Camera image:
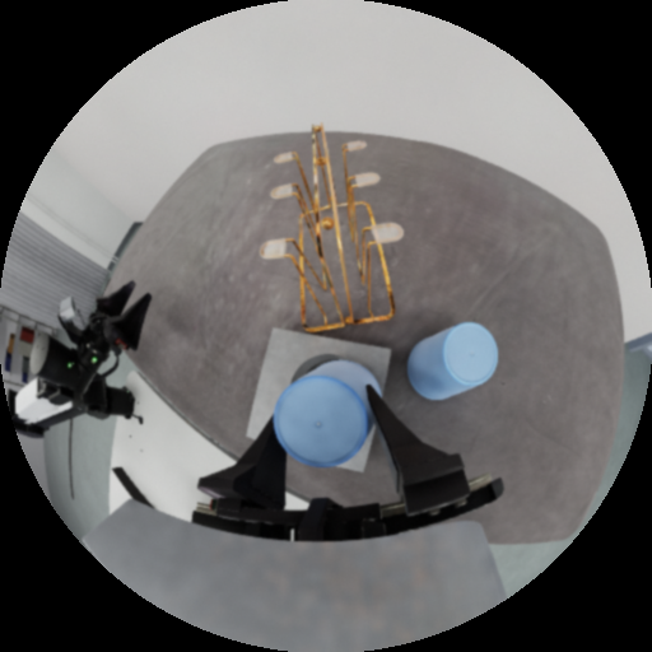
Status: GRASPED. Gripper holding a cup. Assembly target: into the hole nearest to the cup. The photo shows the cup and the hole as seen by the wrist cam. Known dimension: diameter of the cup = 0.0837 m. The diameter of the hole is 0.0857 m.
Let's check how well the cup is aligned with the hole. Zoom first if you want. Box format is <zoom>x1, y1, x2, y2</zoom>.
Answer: <zoom>260, 310, 430, 480</zoom>
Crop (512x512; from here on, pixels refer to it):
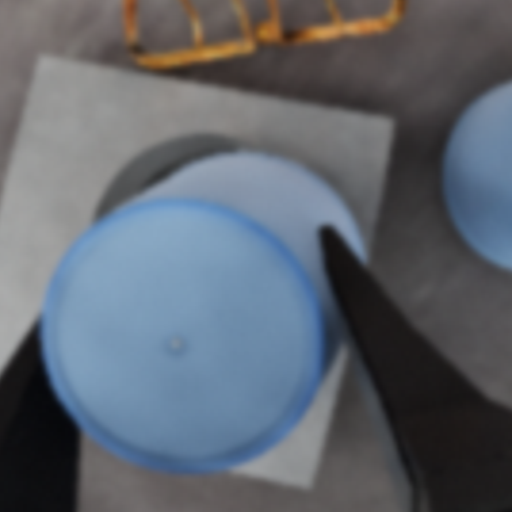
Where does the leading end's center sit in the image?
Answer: x=242, y=273
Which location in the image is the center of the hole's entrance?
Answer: x=201, y=250
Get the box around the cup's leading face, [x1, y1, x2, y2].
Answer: [124, 152, 365, 388]
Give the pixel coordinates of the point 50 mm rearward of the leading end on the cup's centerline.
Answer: x=220, y=296
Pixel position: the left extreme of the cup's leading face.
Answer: x=124, y=271
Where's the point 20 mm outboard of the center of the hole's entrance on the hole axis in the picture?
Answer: x=190, y=250
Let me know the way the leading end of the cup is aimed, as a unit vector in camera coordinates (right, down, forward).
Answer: [0.18, 0.20, 0.96]
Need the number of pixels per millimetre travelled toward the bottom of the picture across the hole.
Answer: 2.8
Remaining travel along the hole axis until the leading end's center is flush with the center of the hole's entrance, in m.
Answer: Can't tell exactly when looking along the axis: probably 0.0000 to 0.0230 m. A look from the side would help.
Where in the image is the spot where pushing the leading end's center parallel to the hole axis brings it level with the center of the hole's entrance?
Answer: x=245, y=272
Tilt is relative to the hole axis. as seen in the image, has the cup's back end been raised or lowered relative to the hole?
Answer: it's been lowered.
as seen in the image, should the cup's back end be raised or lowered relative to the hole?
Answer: it should be raised.
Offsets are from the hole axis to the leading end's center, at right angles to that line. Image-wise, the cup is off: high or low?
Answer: Low
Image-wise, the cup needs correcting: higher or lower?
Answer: Higher
